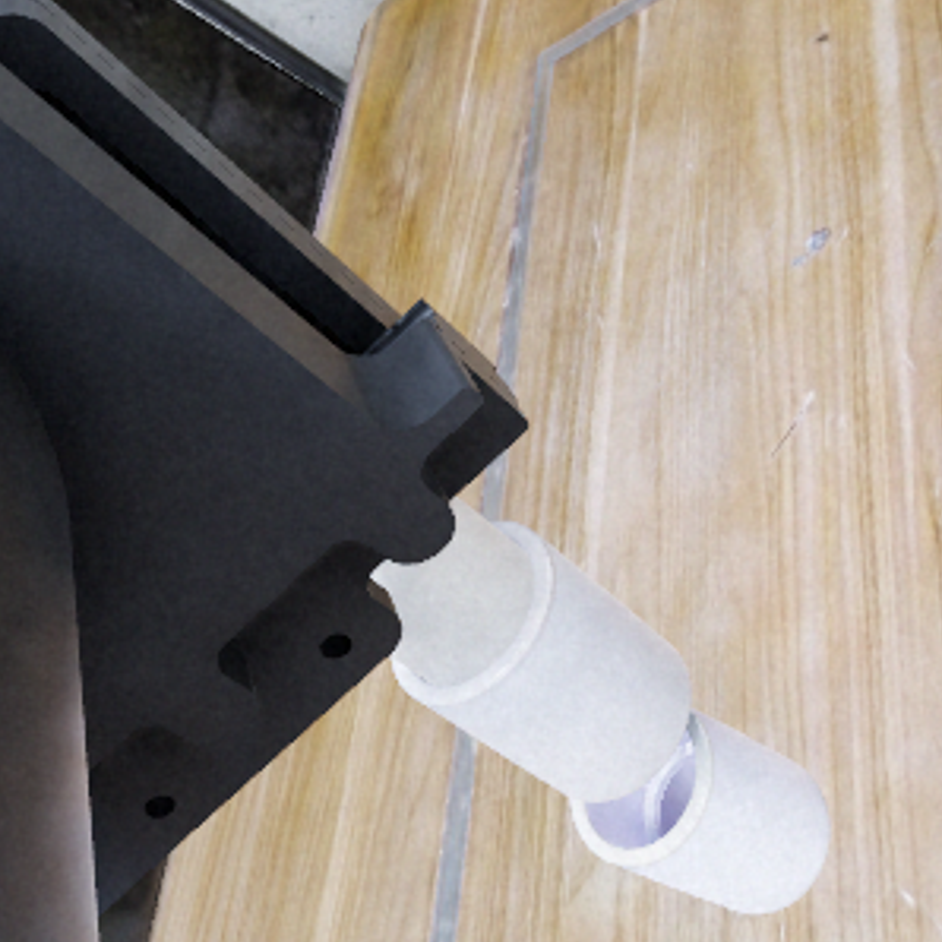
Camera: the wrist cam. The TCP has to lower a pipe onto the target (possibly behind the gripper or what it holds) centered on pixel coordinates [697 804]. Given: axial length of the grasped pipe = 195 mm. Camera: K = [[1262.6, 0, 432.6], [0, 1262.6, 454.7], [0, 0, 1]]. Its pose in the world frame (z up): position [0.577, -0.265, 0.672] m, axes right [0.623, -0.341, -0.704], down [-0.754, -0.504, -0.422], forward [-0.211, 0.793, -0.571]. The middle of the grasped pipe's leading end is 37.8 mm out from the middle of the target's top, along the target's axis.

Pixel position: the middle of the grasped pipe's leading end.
(613, 715)

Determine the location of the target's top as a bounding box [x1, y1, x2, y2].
[643, 740, 755, 872]

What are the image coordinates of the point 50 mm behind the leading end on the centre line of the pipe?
(441, 589)

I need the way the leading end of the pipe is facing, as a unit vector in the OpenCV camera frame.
[0.64, 0.52, 0.57]

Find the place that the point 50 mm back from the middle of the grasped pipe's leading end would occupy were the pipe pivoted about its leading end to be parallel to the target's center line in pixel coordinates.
(420, 620)

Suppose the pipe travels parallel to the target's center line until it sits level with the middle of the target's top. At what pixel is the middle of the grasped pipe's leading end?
(730, 772)

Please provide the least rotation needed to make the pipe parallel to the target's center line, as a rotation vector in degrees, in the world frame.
[2, -7, 0]

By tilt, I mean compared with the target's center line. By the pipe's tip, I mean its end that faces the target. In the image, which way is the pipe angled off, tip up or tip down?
Tip down

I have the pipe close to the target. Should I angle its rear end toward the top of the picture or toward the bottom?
Bottom

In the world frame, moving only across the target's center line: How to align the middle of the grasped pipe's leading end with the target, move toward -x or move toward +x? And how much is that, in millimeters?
-x, 10 mm

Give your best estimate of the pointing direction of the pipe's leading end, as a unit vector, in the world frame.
[-0.12, -0.03, -0.99]

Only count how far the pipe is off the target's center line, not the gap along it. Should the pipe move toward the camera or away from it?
away

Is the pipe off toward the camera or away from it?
toward
